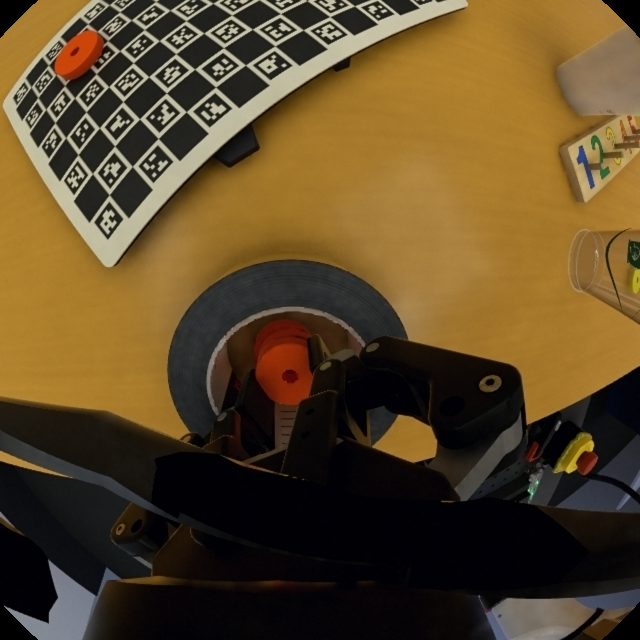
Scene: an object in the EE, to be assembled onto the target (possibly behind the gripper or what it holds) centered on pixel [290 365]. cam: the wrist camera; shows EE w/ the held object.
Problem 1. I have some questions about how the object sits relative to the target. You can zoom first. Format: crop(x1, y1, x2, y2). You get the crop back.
crop(220, 310, 360, 450)
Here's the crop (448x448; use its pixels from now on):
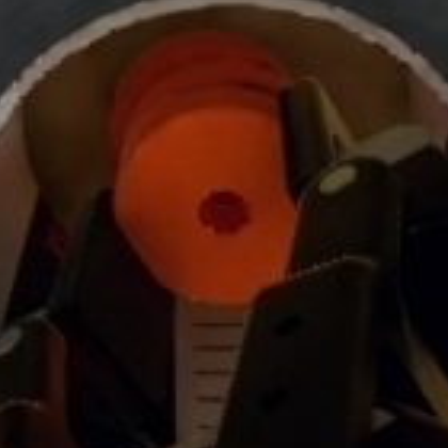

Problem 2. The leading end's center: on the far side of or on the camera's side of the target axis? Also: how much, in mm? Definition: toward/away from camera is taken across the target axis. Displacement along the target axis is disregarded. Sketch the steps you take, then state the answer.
Leading end at (226, 184), target at (225, 178)
Gap along the axis ≈ 2.6 mm
Pushed straight on, it lands at (225, 177)
Its miss has a component of 0.3 px towards the camera
Scale that way ≈ 5.23 px/mm
Offset = 0.3 / 5.23 = 0.1 mm
Answer: 0.1 mm to the camera's side
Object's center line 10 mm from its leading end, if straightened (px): (229, 212)
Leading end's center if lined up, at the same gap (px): (226, 184)
